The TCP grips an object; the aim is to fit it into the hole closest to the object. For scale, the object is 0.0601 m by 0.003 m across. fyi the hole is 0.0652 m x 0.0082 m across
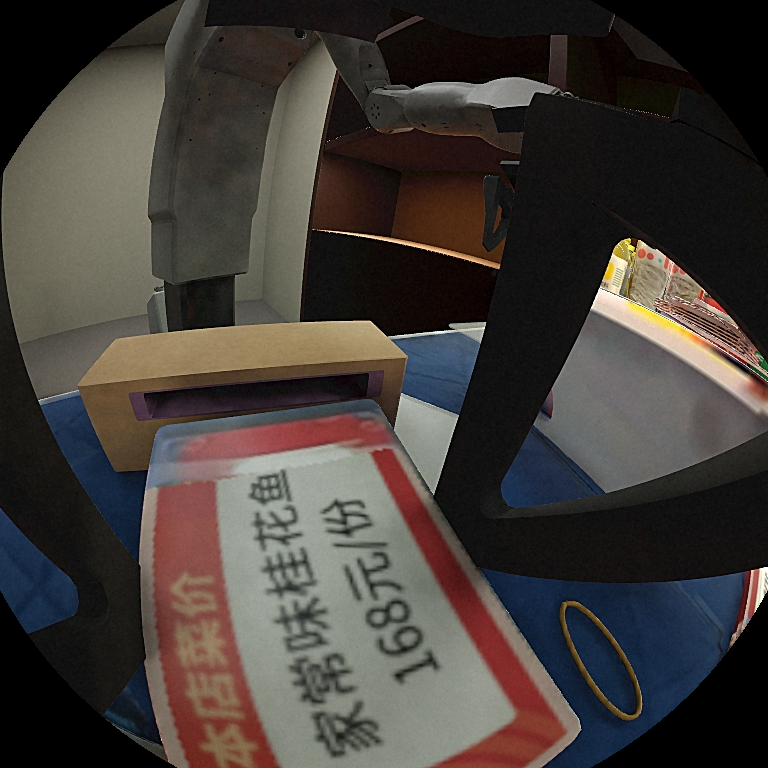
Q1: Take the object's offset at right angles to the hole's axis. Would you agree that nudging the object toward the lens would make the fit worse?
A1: No

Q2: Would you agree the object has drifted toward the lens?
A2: No

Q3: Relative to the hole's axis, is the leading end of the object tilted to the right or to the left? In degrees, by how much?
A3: 1° left

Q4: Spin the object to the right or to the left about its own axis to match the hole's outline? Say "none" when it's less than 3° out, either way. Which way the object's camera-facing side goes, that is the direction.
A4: none

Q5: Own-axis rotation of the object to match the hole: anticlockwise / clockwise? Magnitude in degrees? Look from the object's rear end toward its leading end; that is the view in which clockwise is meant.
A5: 2° clockwise

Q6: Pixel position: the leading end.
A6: [266, 416]

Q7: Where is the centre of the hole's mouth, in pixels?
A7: [256, 395]

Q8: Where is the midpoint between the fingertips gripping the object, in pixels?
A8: [302, 583]

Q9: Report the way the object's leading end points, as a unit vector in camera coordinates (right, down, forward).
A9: [-0.38, -0.56, 0.73]

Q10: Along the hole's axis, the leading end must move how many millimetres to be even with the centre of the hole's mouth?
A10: 7.0 mm

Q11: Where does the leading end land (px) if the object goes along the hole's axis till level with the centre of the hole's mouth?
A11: [264, 401]

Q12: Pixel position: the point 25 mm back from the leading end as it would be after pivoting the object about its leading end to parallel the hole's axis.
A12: [278, 490]

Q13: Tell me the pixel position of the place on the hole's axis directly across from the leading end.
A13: [257, 410]
